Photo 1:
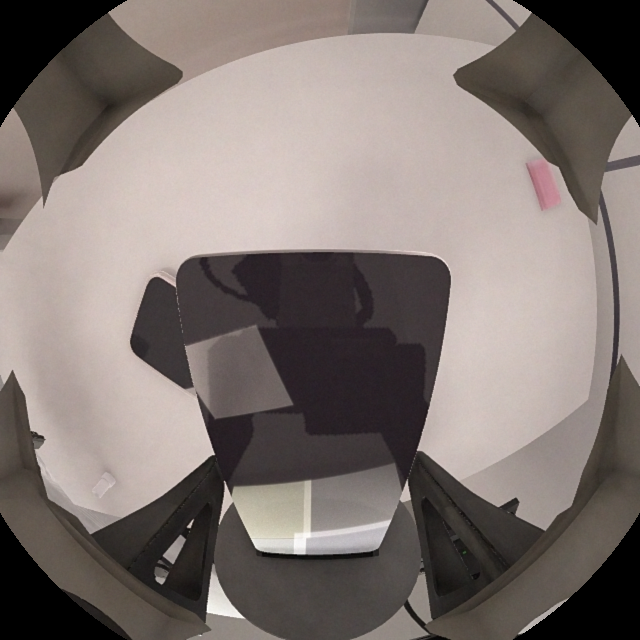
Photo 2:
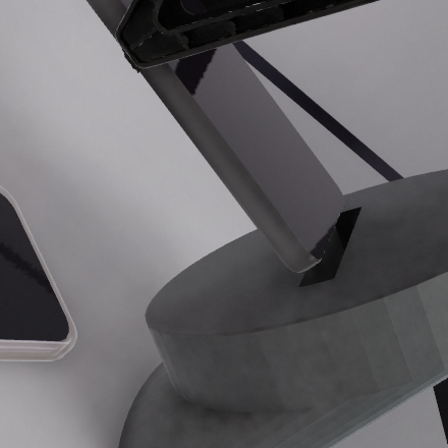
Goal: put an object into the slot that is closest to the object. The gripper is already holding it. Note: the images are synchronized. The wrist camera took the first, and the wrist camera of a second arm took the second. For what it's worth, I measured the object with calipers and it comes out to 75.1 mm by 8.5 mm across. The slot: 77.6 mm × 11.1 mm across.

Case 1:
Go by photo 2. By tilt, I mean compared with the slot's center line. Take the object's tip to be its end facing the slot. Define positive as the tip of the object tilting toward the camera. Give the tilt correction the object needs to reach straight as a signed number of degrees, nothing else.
-3

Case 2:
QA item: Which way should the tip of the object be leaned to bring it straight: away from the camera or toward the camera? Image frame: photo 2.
The tip should be leaned 3° away from the camera.

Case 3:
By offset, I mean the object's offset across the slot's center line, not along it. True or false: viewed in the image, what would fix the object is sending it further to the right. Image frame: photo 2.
True

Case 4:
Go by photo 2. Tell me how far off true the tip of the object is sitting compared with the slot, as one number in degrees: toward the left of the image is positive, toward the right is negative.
-16°

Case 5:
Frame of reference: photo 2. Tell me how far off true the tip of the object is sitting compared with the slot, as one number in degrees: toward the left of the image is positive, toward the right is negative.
-16°
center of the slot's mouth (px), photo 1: [317, 552]
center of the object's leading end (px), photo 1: [317, 549]
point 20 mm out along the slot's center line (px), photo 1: [317, 549]
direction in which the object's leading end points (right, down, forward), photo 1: [0.00, 0.95, 0.31]
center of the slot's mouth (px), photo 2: [333, 243]
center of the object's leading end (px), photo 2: [324, 236]
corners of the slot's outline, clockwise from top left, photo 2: [332, 215], [362, 206], [334, 278], [297, 288]
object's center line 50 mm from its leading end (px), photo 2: [235, 116]
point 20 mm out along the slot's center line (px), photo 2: [313, 187]
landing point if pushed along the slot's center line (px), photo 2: [327, 244]
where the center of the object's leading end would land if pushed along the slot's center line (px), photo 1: [317, 549]

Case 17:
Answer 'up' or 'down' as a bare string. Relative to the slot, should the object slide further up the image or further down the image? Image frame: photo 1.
down

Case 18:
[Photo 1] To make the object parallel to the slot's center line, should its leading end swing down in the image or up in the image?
up
